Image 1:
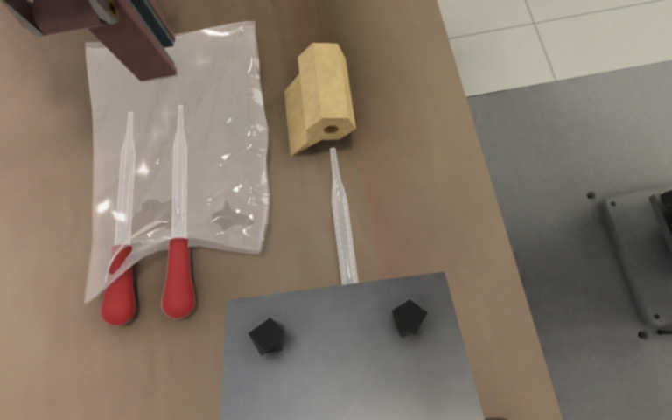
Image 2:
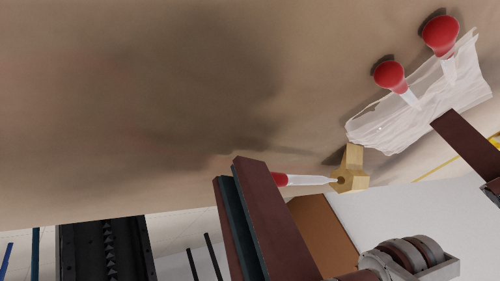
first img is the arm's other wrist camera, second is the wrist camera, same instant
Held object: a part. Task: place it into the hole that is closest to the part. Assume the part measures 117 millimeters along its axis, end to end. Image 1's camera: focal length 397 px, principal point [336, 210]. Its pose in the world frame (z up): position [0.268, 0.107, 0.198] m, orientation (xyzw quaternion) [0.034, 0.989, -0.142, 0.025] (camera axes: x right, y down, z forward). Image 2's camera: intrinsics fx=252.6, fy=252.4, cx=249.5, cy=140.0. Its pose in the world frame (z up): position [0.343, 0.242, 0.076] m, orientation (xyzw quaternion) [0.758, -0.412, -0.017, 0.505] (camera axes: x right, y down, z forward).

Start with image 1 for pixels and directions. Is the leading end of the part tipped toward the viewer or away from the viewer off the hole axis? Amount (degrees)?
0°
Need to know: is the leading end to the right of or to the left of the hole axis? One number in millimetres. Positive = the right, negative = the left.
0
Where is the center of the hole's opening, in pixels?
[331, 129]
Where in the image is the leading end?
[332, 148]
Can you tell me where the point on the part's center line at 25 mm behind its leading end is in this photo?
[338, 198]
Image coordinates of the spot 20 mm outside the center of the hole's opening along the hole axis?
[336, 167]
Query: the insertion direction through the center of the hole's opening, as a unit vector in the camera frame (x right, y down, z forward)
[-0.12, -0.95, 0.28]
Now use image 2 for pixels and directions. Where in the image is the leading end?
[336, 180]
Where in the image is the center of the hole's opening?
[340, 180]
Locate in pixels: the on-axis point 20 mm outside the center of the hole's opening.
[330, 180]
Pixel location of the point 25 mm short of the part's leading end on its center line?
[322, 180]
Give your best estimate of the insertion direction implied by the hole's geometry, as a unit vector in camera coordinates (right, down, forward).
[0.68, 0.11, 0.72]
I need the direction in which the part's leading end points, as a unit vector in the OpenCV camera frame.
[0.68, 0.12, 0.72]
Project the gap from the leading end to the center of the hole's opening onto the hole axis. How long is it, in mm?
10 mm
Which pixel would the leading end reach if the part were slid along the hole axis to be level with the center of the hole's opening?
[341, 180]
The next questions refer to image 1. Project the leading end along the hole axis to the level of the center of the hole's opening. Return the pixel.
[330, 129]
